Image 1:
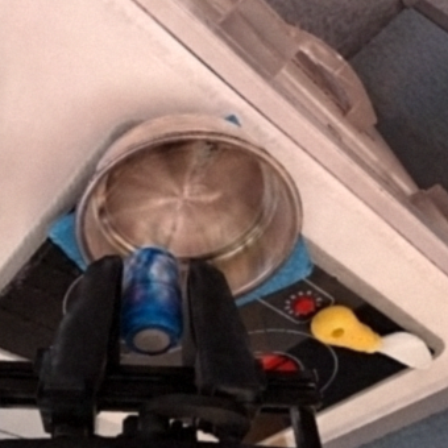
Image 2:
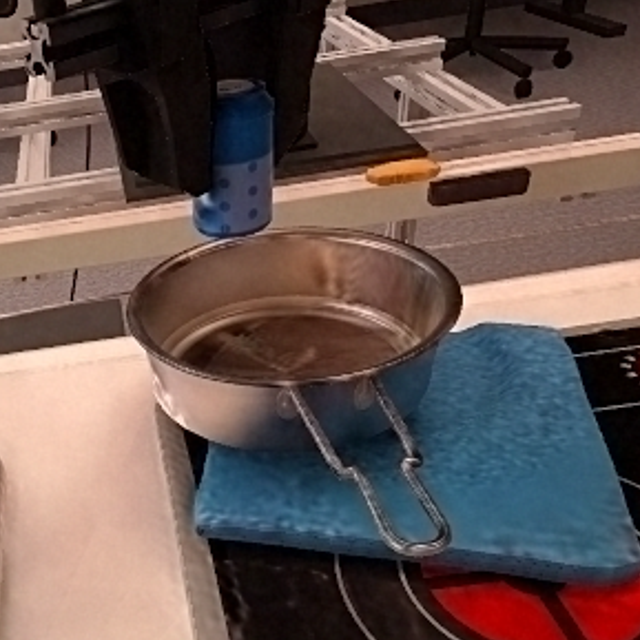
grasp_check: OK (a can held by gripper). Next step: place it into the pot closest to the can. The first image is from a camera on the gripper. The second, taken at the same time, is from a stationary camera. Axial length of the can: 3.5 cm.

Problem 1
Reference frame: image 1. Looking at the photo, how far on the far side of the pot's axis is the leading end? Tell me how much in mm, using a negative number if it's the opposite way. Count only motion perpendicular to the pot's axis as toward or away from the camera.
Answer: -7.3
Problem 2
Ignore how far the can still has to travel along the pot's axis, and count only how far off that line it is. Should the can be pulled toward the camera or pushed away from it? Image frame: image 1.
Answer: pushed
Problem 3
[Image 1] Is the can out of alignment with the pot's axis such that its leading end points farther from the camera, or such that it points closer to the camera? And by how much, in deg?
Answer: 1° closer
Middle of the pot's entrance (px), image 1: [188, 235]
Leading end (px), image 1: [151, 266]
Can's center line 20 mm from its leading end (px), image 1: [151, 306]
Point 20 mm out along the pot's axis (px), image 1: [191, 267]
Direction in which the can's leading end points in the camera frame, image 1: [-0.01, -0.69, 0.72]
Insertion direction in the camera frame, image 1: [-0.02, -0.68, 0.73]
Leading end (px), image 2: [232, 223]
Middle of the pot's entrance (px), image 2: [285, 292]
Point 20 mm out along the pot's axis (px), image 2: [286, 229]
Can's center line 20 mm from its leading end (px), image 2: [230, 148]
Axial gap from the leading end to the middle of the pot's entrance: 26.2 mm
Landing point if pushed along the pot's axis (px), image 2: [235, 308]
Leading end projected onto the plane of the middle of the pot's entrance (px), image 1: [151, 223]
